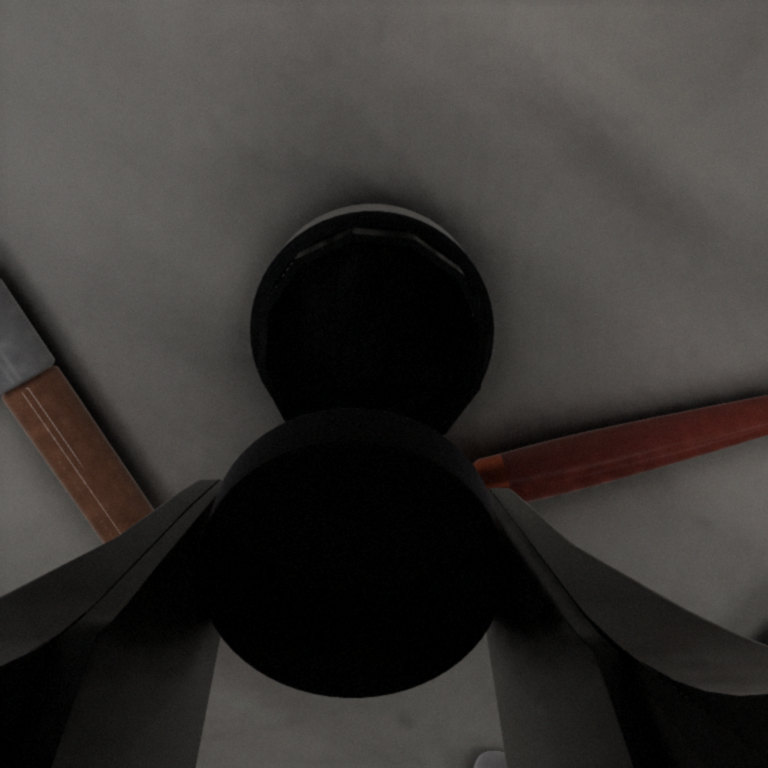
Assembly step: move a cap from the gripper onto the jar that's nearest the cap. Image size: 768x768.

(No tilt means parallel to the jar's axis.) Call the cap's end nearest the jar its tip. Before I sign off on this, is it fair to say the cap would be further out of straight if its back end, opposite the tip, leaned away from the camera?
Yes

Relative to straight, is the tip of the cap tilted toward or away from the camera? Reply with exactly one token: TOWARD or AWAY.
TOWARD

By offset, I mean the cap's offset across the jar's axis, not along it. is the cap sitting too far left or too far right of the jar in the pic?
too far left

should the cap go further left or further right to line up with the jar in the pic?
further right

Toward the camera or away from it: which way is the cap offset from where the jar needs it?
Away

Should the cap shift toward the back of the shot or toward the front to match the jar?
Toward the front

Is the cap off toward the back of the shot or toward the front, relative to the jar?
Toward the back
